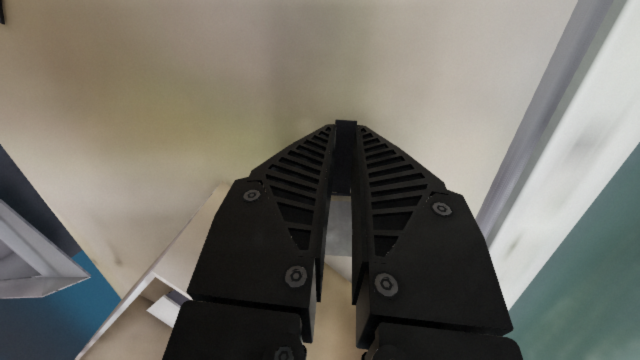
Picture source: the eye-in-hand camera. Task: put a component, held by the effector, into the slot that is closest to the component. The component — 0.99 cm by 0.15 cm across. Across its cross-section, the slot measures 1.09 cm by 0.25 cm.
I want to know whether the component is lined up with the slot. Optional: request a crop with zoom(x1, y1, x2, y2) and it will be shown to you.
zoom(290, 120, 390, 220)
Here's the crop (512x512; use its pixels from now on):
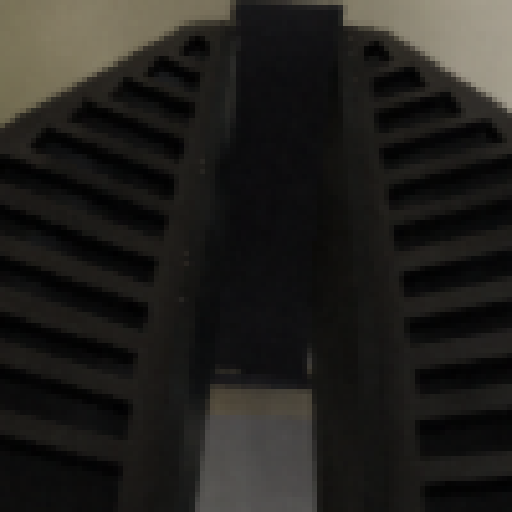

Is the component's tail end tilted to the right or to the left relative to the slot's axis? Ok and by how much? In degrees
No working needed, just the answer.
0°

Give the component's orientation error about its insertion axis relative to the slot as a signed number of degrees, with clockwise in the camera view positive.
11°

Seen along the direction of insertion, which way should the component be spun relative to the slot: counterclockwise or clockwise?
It should be spun counterclockwise.

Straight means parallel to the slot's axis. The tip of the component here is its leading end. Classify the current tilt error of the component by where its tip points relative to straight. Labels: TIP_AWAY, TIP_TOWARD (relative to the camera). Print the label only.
TIP_TOWARD

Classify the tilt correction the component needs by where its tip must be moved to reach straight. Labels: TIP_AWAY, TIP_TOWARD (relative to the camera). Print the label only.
TIP_AWAY
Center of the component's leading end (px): (261, 371)
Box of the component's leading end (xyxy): [213, 361, 309, 381]
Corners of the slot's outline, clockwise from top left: (207, 371), (309, 376), (311, 389), (206, 384)
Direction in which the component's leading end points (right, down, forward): [-0.02, 0.90, 0.43]
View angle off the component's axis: 61°
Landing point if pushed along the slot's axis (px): (260, 382)
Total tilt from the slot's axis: 4°
